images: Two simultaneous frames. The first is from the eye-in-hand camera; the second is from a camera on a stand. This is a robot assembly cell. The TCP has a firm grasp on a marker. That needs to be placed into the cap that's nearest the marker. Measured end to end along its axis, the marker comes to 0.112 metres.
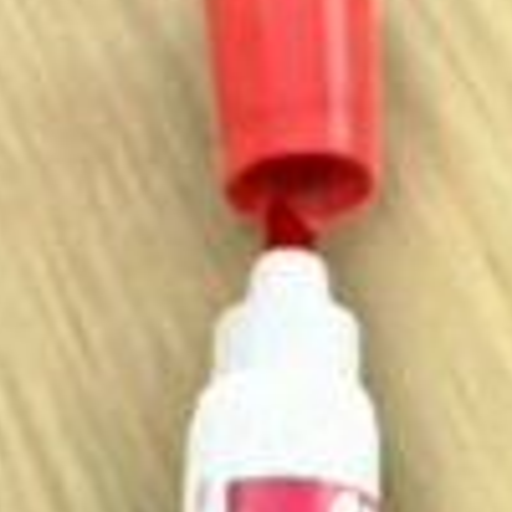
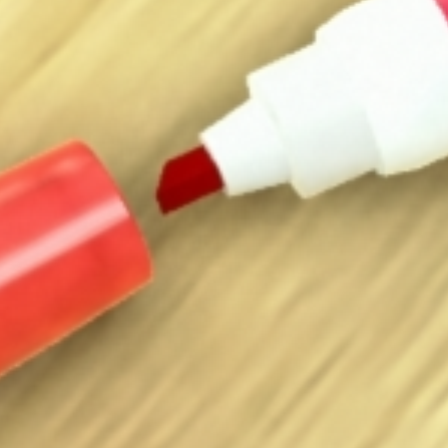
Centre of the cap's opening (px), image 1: [299, 188]
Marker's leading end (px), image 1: [284, 206]
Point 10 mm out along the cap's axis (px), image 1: [305, 279]
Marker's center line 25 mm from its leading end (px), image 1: [276, 448]
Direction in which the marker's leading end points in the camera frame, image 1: [-0.07, -0.85, 0.52]
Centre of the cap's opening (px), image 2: [114, 209]
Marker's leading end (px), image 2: [154, 199]
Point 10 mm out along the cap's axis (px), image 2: [206, 158]
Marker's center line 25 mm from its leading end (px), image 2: [395, 88]
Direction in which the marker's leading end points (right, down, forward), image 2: [-0.90, 0.41, -0.17]
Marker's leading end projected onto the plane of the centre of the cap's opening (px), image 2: [123, 216]
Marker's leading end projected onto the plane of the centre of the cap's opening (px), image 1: [282, 176]

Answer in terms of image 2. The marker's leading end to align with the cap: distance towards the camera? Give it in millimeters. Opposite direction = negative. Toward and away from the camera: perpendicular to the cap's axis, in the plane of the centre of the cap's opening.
-2.7

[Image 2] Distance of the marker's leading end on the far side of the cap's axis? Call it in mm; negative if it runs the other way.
-2.7

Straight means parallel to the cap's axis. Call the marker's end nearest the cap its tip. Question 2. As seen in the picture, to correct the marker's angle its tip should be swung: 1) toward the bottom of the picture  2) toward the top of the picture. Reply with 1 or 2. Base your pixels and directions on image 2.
1

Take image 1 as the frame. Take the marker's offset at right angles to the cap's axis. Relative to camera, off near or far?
Near

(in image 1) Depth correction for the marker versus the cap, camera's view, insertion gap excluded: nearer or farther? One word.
farther
